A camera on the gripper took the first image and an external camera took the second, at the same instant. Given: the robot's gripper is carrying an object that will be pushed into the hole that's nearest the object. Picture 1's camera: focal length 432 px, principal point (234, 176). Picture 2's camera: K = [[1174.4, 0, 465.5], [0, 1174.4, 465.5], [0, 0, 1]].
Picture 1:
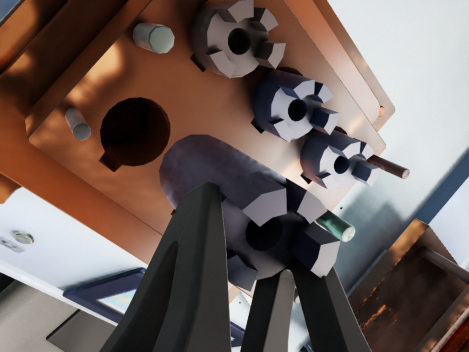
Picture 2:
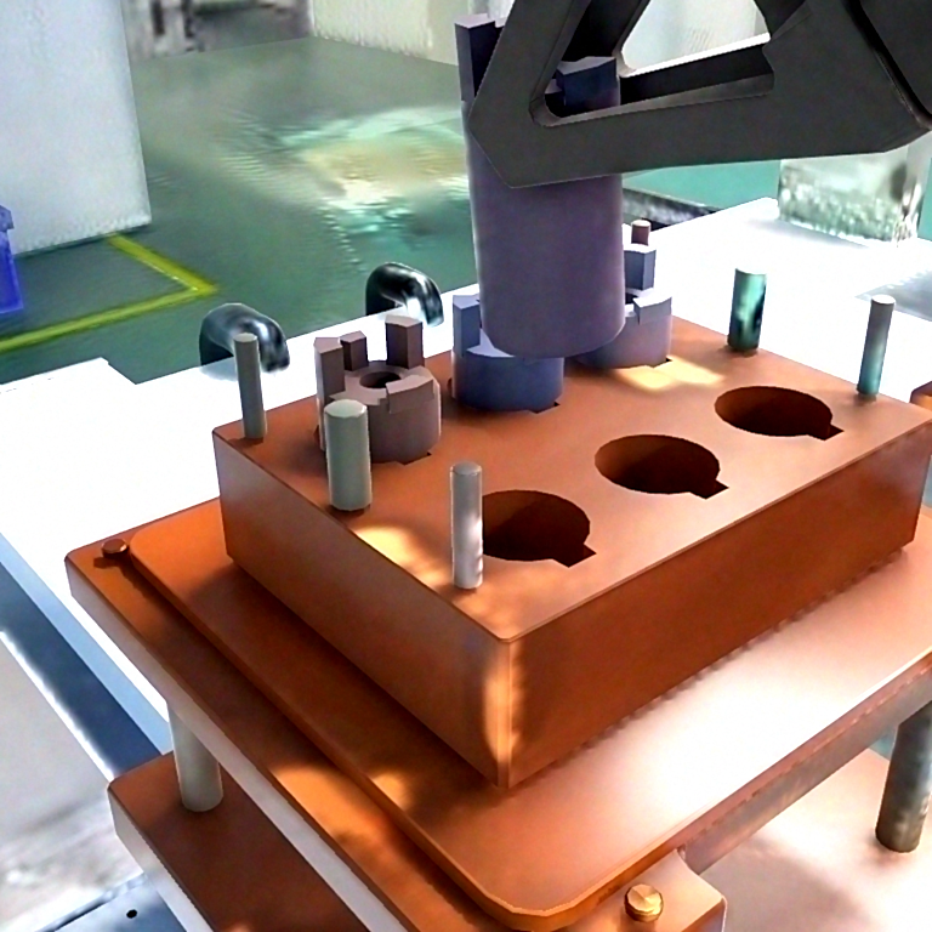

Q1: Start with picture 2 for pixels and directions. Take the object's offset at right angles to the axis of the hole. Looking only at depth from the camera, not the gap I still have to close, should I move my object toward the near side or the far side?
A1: Toward the near side.
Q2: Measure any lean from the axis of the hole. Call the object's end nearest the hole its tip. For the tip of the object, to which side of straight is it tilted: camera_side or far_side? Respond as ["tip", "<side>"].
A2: ["tip", "far_side"]
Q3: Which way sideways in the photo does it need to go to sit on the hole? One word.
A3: left
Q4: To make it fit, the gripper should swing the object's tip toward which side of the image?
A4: Left
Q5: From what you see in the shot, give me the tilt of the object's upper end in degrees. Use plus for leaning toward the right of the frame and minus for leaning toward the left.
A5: -4°
